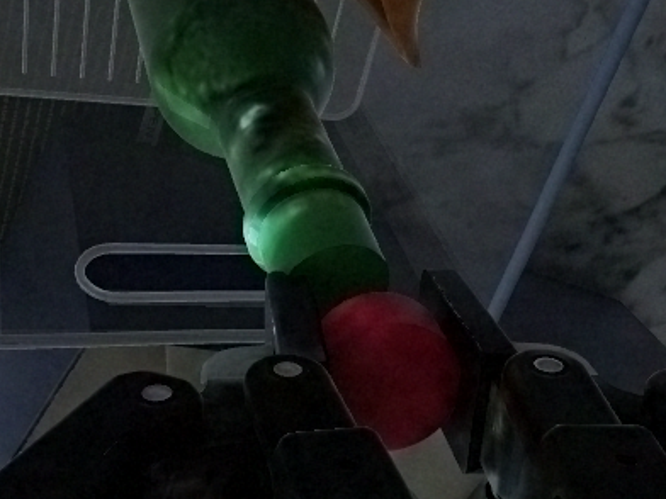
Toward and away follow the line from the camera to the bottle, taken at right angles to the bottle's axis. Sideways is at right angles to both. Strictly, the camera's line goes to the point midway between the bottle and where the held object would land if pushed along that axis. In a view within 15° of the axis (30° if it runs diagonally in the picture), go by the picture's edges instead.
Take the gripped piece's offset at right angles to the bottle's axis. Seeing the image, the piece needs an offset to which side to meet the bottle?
The left
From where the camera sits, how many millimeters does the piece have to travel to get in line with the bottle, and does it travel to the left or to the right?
1.9 mm, to the left
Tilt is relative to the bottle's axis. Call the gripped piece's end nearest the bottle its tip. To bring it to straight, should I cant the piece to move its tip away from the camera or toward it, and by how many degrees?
Tip toward the camera, 19°
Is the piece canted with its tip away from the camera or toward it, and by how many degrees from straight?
Tip away from the camera, 19°
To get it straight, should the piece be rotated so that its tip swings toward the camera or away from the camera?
Toward the camera
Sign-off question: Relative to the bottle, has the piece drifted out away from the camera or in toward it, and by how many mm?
Out away from the camera, 3.1 mm
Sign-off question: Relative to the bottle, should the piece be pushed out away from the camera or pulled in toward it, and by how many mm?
In toward the camera, 3.1 mm
